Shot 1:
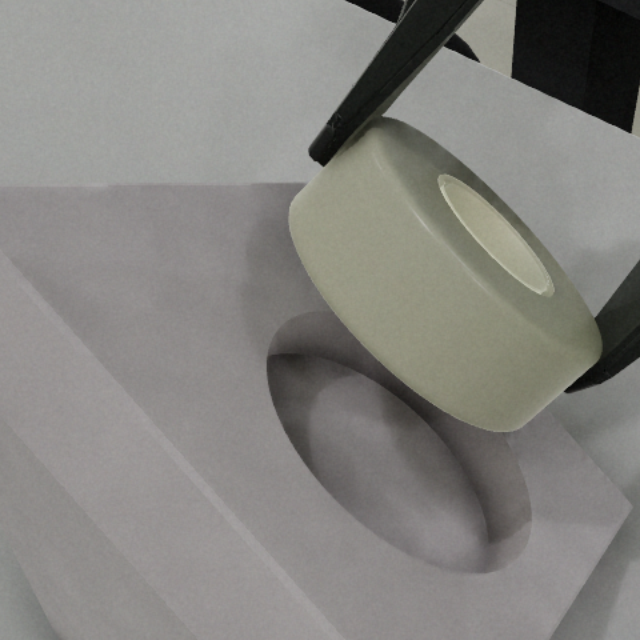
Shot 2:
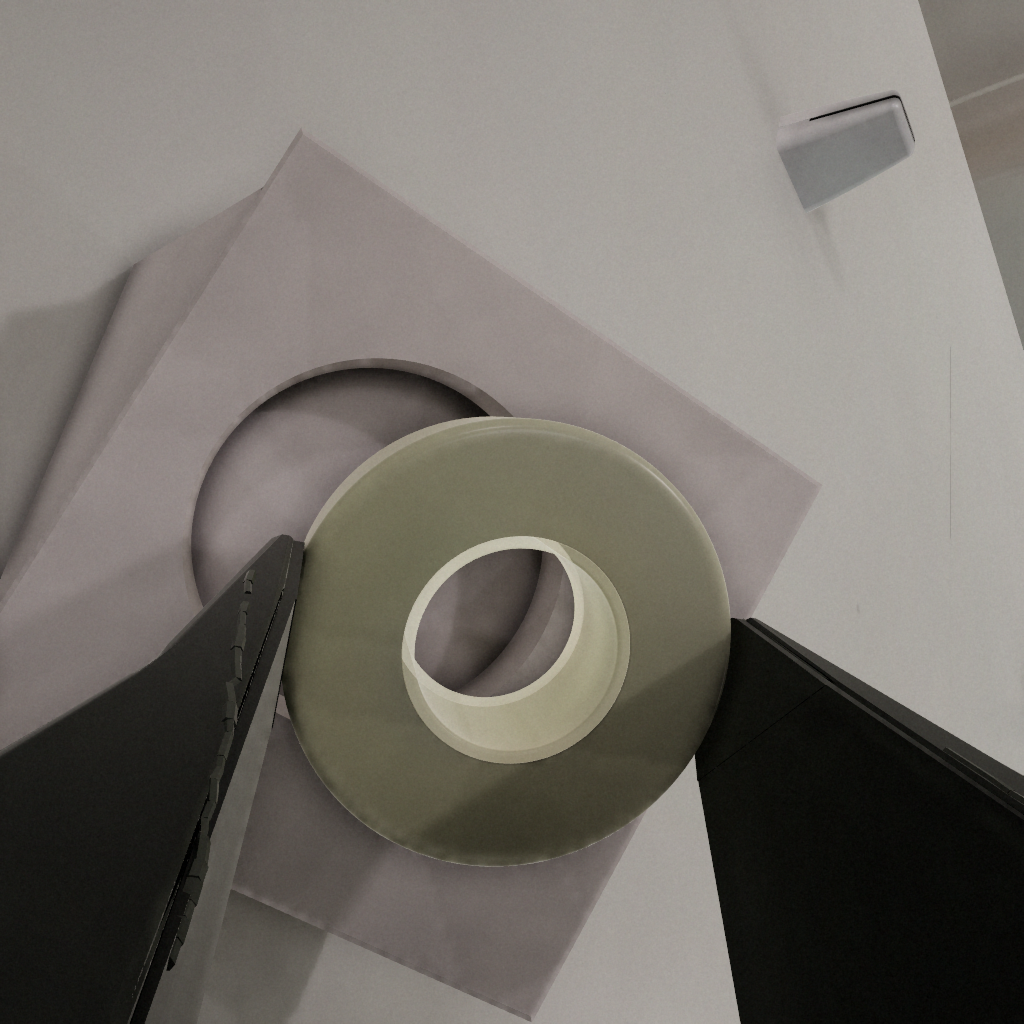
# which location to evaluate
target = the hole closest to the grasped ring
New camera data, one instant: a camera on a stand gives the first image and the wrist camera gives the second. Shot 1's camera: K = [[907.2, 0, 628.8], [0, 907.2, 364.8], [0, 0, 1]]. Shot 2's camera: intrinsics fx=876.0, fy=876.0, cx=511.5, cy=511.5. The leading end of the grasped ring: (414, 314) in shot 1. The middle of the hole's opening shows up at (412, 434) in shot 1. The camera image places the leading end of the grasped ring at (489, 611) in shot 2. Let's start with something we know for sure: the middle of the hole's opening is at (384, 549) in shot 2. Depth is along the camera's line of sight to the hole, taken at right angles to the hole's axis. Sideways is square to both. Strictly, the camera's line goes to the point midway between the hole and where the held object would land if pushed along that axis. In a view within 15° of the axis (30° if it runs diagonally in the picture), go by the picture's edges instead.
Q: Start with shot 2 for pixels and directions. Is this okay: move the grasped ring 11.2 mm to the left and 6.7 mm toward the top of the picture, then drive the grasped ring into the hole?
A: Not yet. Tilt the grasped ring's rear end 3° to the right and 4° toward the top of the picture, pivoting on its leading end. Then make that move, and push it straight in.
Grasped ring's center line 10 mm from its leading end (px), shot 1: (460, 270)
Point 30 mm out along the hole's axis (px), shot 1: (543, 310)
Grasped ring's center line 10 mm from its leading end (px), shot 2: (504, 632)
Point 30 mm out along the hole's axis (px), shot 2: (416, 573)
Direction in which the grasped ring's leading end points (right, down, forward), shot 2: [-0.19, -0.12, 0.97]
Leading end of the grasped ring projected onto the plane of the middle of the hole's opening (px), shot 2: (466, 596)
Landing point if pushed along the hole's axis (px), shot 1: (356, 372)
